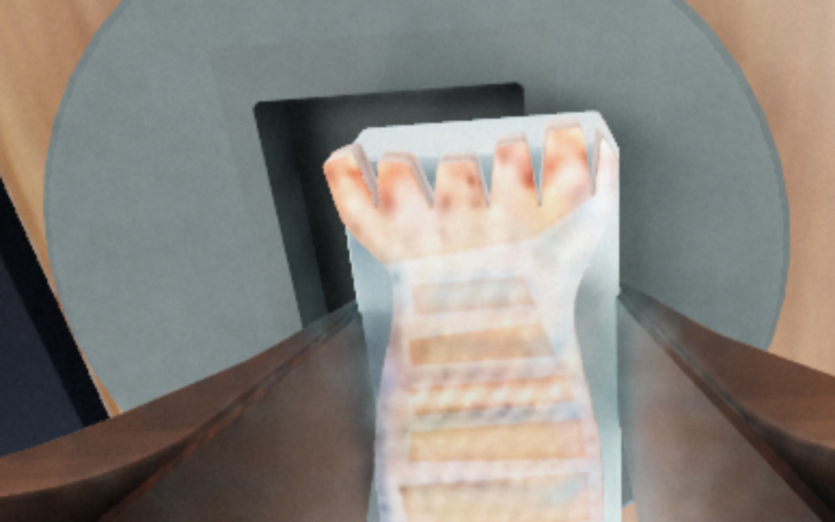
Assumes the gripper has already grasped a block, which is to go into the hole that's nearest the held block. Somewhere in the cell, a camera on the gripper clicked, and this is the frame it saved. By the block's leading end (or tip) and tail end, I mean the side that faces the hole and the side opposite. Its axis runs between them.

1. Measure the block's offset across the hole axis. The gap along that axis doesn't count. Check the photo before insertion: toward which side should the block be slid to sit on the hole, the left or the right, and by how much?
The left, 14 mm
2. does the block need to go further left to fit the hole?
yes
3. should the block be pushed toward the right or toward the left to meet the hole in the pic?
toward the left
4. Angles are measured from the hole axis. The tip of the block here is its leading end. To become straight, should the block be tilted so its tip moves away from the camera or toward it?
It should be tilted so its tip moves toward the camera.
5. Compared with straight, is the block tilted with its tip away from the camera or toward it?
It's tilted with its tip away from the camera.
